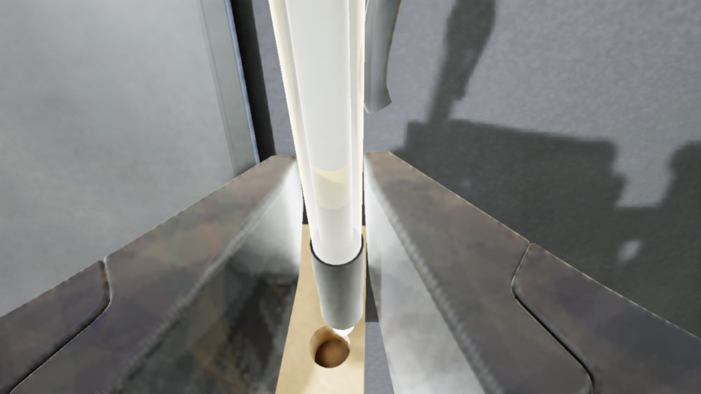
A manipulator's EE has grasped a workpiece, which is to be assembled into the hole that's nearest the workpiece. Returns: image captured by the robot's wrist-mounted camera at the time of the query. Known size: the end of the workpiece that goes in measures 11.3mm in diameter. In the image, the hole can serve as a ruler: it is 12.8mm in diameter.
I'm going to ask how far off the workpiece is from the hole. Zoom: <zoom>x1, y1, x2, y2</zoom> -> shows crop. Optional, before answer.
<zoom>270, 264, 400, 394</zoom>
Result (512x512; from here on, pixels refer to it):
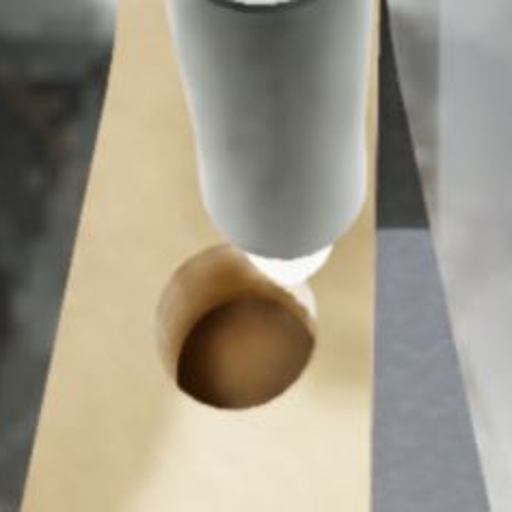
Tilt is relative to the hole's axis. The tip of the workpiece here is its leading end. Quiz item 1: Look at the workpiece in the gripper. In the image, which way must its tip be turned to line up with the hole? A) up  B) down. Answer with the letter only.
A
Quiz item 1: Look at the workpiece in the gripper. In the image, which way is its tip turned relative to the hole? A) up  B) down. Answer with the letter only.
B
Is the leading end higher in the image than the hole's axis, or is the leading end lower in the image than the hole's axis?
Higher
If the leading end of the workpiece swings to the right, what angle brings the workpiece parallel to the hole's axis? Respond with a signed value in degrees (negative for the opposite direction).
0.1
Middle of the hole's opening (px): x=235, y=324
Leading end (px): x=290, y=261
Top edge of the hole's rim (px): x=237, y=241
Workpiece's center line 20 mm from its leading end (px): x=282, y=167
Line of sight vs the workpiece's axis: 17.7°
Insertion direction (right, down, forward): [0.02, 0.50, 0.86]
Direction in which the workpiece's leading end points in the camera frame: [0.01, 0.57, 0.82]
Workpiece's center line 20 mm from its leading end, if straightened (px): x=281, y=189
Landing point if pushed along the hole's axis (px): x=292, y=279
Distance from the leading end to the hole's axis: 6 mm
